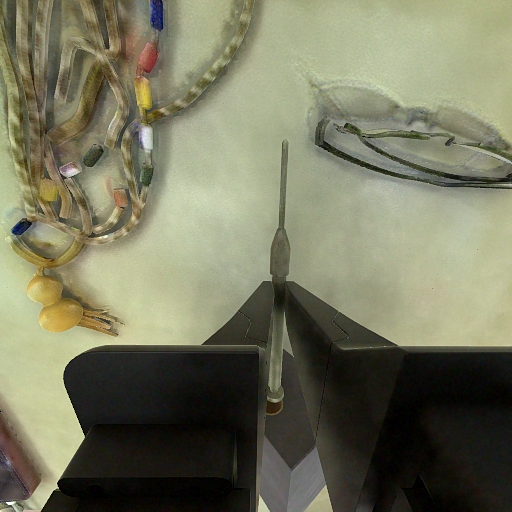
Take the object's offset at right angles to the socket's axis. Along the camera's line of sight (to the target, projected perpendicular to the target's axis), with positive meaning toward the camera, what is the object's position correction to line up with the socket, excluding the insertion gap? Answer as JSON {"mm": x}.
{"mm": -2.5}
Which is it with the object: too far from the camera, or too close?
Too close to the camera, 2.5 mm.
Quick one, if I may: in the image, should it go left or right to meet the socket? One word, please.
left
